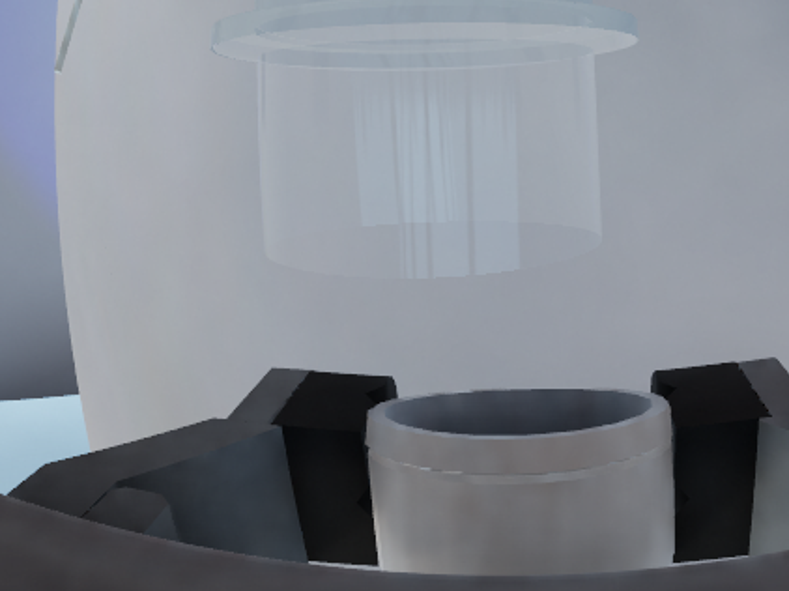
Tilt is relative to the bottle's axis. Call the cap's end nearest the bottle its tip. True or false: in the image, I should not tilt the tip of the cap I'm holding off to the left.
False
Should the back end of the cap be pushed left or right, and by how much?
Right, 2°
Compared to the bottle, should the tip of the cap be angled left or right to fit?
Left.
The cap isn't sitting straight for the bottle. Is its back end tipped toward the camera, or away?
Toward
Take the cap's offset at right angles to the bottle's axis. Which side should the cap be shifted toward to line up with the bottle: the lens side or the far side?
the lens side
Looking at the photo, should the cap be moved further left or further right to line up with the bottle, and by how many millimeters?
Further left, 7 mm
